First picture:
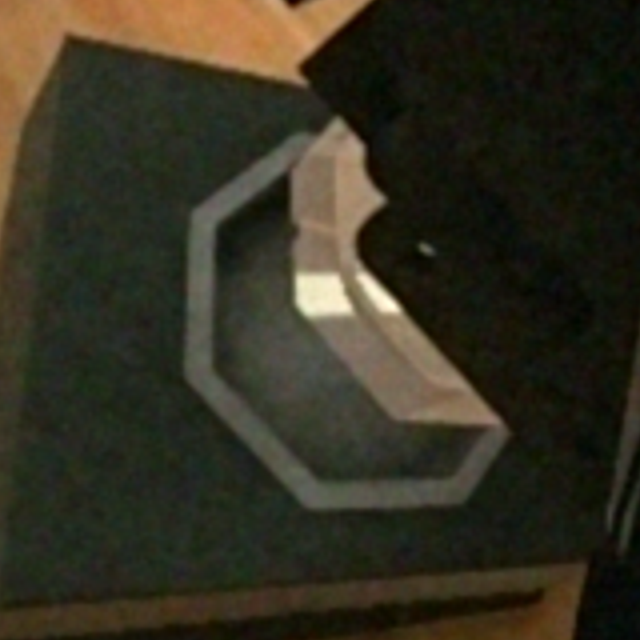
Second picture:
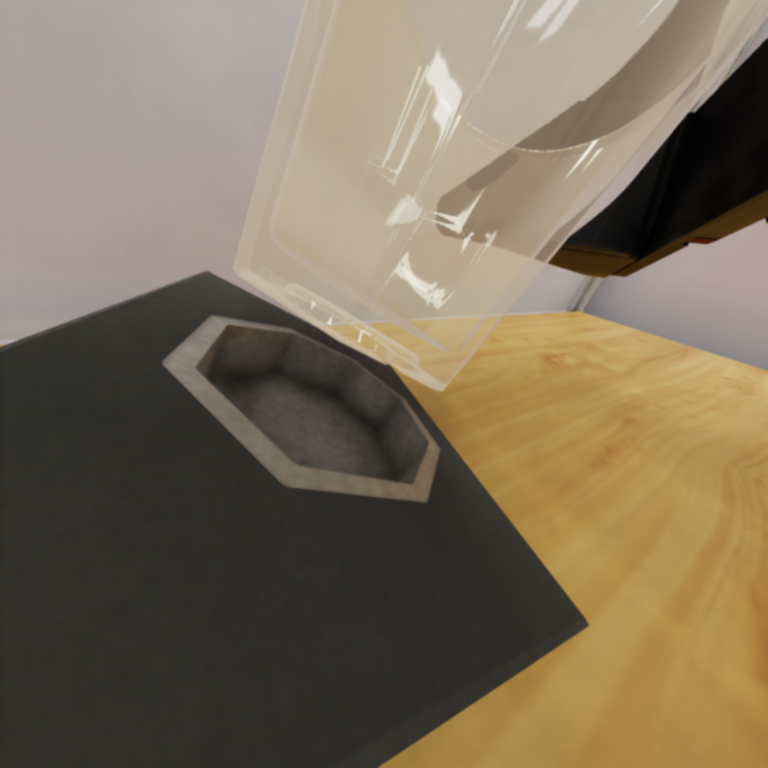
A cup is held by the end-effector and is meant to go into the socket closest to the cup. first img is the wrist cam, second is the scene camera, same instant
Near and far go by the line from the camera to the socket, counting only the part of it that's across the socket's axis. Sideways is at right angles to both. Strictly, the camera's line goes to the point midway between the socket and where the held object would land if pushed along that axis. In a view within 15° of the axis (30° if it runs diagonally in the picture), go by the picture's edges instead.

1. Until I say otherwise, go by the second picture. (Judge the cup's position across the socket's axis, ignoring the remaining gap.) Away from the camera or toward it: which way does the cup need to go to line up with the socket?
toward
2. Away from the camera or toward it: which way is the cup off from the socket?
away
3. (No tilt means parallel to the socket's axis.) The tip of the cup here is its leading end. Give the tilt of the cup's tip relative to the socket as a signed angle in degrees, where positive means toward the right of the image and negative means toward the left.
+2°
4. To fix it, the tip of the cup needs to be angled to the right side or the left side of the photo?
It needs to be angled to the left side.
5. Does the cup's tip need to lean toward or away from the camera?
It needs to lean away from the camera.
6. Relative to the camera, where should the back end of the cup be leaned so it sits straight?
Toward the camera
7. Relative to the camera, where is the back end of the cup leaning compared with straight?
Away from the camera
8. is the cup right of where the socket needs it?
no
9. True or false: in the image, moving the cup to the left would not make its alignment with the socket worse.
False
